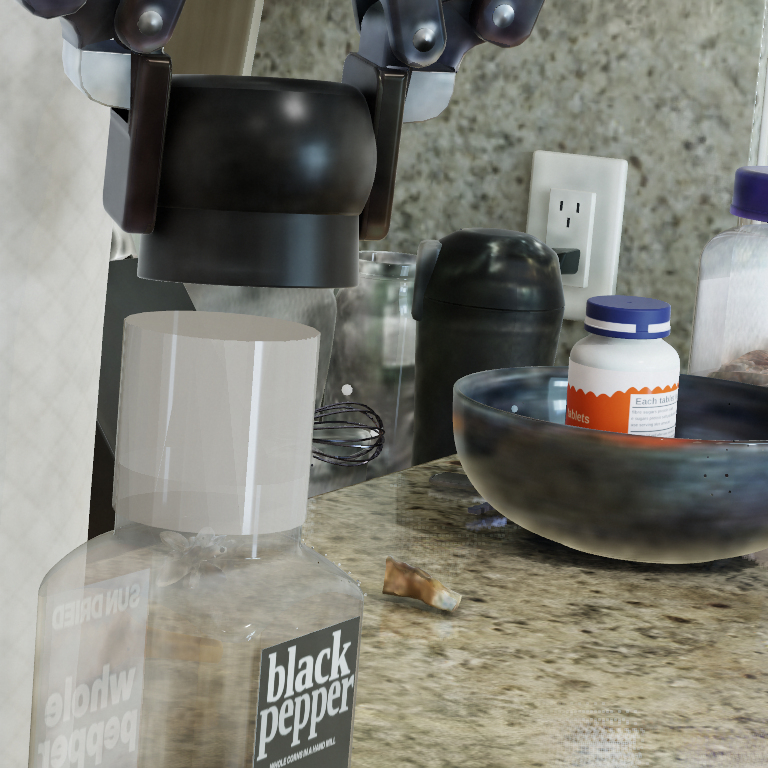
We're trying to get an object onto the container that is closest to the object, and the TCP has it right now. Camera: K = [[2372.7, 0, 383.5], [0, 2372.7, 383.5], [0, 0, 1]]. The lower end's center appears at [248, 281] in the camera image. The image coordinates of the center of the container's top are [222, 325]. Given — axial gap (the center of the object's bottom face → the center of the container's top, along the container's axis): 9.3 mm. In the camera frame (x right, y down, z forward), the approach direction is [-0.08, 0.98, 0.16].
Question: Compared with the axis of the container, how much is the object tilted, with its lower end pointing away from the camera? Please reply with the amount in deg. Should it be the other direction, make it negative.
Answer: -4

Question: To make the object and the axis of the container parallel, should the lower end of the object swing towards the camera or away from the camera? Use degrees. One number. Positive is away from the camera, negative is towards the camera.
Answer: 4

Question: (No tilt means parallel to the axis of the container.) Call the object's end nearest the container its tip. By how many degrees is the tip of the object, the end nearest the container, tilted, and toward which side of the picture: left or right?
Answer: 2° to the right

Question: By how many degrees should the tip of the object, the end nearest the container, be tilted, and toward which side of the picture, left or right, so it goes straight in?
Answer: 2° to the left
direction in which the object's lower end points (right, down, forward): [-0.05, 1.00, 0.09]
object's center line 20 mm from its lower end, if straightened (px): [254, 188]
